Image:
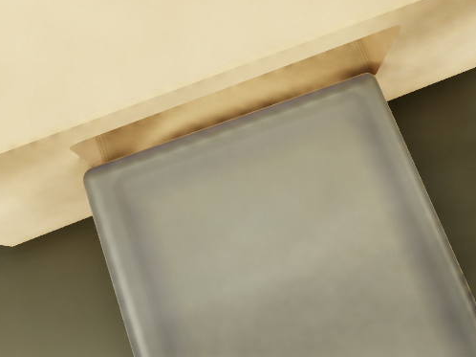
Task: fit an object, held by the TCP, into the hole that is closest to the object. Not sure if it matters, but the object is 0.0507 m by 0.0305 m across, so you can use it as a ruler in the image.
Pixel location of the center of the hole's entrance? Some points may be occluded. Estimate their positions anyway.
(244, 106)
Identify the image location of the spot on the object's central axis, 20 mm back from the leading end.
(266, 247)
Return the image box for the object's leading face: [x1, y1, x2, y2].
[79, 67, 374, 201]
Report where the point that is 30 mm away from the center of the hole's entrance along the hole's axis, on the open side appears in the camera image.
(311, 286)
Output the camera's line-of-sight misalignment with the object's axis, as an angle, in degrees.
79°
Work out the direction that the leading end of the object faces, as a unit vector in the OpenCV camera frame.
[-0.37, -0.87, 0.32]
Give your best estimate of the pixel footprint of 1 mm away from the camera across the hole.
1.3
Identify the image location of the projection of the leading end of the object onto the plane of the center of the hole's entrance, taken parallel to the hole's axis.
(223, 128)
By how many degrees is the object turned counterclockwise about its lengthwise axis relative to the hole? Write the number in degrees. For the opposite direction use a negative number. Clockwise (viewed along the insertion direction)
-9
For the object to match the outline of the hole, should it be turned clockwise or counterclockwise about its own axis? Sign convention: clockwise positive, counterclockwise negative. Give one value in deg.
-9
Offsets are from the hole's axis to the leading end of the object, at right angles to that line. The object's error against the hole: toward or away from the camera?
Away
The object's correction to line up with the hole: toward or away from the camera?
Toward
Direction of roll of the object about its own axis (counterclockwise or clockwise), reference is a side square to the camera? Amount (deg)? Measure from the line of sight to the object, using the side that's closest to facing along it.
clockwise, 10°
